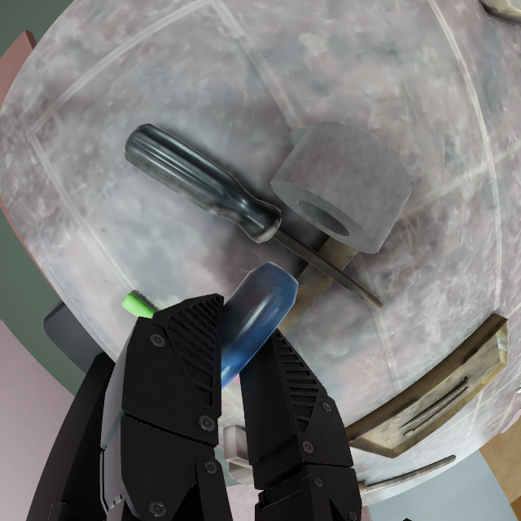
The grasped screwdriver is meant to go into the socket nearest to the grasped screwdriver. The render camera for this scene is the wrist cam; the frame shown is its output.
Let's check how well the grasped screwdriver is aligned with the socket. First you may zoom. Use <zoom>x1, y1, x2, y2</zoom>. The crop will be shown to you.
<zoom>190, 100, 480, 390</zoom>
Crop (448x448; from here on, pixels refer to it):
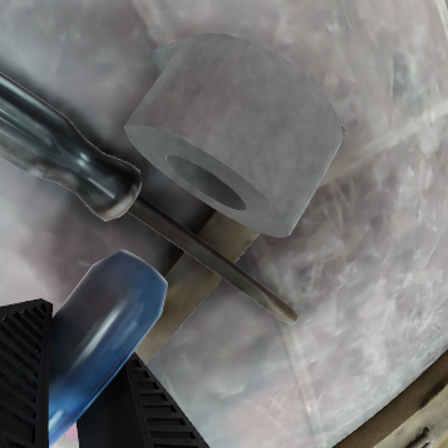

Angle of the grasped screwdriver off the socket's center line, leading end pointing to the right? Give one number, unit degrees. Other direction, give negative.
3

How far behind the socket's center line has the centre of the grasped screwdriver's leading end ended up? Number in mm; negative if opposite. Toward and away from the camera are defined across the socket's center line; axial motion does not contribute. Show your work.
Leading end at (147, 262), socket at (205, 183)
Gap along the axis ≈ 26.0 mm
Pushed straight in, it lands at (200, 182)
Its miss has a component of 2.1 px away from the viewer
Scale that way ≈ 0.79 px/mm
Offset = 2.1 / 0.79 = 2.7 mm
Final answer: 2.7

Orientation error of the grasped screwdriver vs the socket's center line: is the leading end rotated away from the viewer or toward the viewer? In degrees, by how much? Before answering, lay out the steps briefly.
If it were straight, the grasped screwdriver would be seen about 91° from end-on
It's seen about 100° from end-on
Its rear end leans 100 - 91 = 9° away from the viewer, so its leading end points toward the viewer
Final answer: toward, 9 degrees
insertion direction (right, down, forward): [0.56, -0.83, -0.04]
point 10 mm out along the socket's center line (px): (185, 214)
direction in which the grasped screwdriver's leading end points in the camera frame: [0.58, -0.79, -0.20]
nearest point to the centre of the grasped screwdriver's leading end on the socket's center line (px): (151, 265)
